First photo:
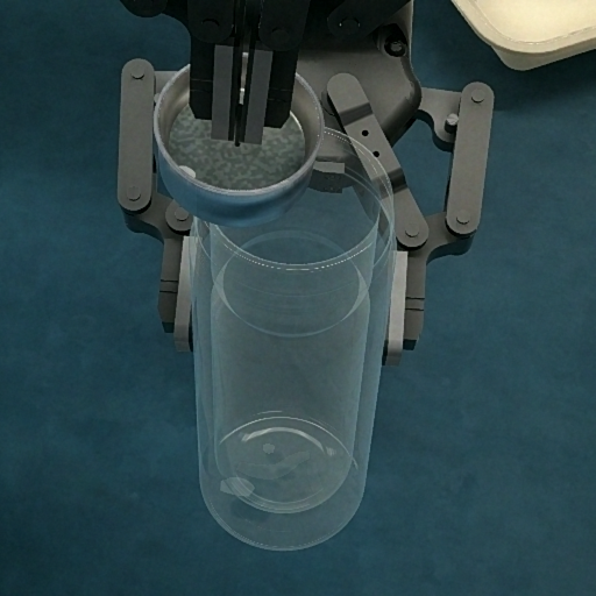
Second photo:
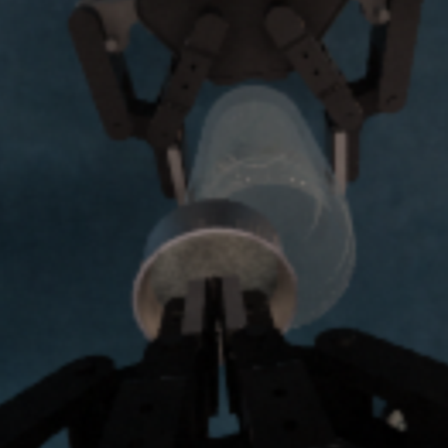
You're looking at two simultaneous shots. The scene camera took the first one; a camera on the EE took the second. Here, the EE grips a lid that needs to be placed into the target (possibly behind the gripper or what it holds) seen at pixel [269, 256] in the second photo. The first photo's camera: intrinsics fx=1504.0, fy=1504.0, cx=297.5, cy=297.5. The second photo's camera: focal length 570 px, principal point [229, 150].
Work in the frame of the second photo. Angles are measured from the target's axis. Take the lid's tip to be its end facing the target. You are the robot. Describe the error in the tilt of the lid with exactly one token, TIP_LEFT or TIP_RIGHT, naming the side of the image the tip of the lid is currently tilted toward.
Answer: TIP_LEFT
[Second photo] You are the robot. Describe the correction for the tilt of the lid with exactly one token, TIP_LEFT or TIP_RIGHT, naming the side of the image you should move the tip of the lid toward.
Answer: TIP_RIGHT
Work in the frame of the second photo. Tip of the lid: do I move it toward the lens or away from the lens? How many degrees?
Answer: Away from the lens, 9°
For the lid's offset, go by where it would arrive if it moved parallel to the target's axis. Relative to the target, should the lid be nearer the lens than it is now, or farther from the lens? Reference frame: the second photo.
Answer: Farther
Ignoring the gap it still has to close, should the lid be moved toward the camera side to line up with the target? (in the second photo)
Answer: No
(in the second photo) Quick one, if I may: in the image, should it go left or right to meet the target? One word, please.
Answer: right
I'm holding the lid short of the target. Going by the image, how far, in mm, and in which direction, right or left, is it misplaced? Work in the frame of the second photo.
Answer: 19 mm, left
